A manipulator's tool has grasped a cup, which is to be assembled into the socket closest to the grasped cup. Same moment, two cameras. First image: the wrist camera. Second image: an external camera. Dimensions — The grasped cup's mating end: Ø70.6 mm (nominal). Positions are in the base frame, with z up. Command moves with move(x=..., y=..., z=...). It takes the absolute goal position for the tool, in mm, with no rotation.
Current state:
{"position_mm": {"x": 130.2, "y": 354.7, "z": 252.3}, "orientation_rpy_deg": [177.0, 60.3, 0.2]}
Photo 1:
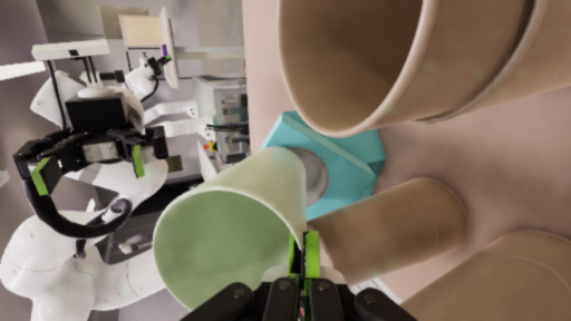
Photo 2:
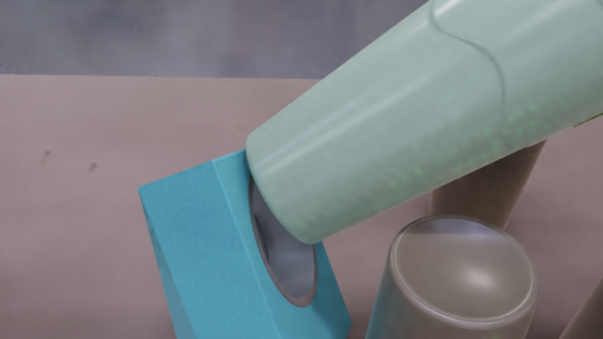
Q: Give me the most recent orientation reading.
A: [177.0, 60.3, 0.2]
